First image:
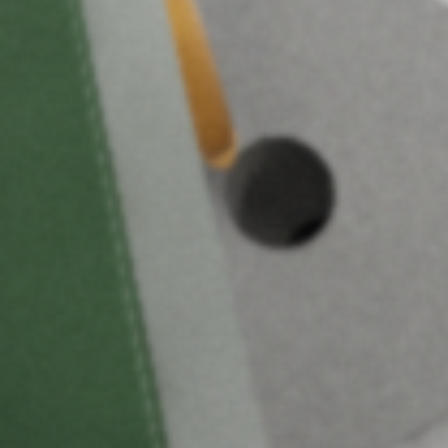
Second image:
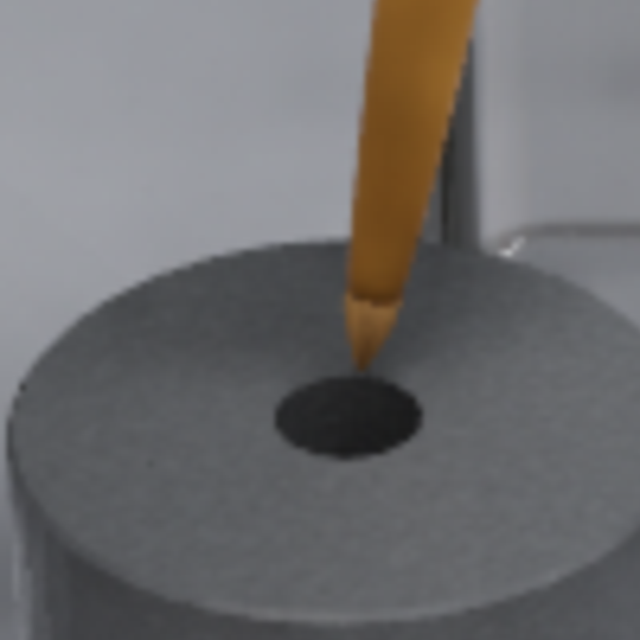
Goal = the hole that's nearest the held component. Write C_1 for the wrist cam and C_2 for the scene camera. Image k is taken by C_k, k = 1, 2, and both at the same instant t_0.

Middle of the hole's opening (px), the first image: (278, 192)
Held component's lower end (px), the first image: (227, 168)
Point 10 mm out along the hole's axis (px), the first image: (261, 165)
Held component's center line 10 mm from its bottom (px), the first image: (204, 119)
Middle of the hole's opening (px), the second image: (348, 417)
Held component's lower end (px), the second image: (360, 372)
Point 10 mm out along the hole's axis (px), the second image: (345, 293)
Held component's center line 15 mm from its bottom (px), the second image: (394, 180)
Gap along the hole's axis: 0.000 m
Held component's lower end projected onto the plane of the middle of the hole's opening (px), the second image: (360, 376)
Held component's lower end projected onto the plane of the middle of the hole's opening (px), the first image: (228, 168)

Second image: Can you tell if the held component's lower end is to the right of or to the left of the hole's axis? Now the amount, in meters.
Right, 0.001 m

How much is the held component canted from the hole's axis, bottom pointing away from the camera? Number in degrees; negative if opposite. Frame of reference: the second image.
-5

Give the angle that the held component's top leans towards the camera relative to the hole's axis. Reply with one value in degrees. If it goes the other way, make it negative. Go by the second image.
-5

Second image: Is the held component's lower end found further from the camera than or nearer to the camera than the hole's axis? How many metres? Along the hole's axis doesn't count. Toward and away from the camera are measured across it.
Further, 0.005 m

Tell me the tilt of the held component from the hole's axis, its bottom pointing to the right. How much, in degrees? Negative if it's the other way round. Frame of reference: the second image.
-10

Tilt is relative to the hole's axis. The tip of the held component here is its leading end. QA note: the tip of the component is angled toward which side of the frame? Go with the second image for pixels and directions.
Left
